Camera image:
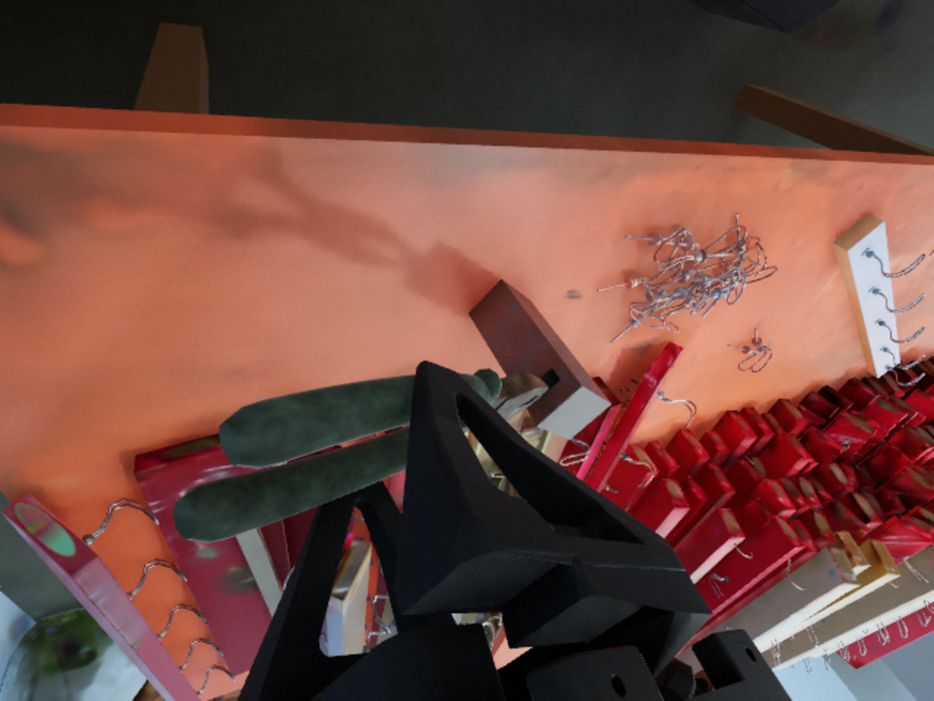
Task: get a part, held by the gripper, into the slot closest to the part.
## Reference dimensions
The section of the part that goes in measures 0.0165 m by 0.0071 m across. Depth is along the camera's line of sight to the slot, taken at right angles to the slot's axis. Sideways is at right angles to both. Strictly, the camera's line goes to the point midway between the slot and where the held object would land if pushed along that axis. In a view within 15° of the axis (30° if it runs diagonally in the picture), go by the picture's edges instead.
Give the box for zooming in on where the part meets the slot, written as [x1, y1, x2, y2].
[450, 310, 600, 460]
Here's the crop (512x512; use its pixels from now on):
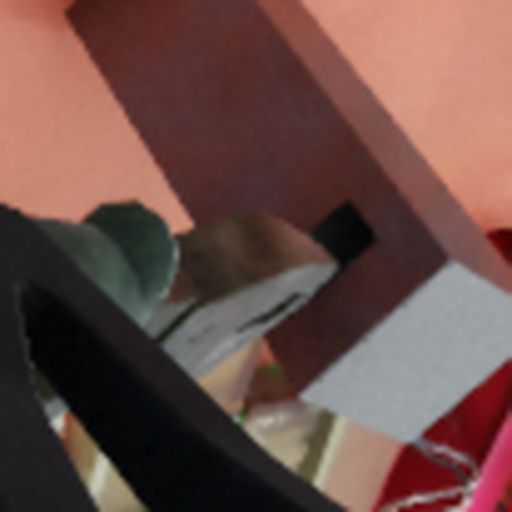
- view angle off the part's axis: 26 degrees

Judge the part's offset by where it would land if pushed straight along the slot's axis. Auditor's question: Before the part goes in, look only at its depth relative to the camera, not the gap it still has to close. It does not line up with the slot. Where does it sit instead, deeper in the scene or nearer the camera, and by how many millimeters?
Nearer the camera, 3.5 mm

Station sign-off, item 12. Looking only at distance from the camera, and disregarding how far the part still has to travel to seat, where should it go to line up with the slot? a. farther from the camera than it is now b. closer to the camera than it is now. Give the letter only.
a
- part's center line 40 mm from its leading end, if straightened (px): (153,189)
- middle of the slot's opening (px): (318,258)

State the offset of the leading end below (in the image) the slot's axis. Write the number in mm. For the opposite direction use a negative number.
+2.4
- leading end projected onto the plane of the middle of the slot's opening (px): (327,280)

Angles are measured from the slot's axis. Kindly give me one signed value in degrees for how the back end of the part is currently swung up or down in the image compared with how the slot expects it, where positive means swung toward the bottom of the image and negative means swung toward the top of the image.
+17°

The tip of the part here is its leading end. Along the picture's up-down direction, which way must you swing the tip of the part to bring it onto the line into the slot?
Downward
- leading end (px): (313,273)
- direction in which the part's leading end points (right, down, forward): [0.55, -0.05, 0.83]

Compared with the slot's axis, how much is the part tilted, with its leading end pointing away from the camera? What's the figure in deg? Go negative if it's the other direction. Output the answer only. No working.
+17
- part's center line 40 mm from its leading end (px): (183,309)
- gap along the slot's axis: 3.9 mm
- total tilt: 24 degrees
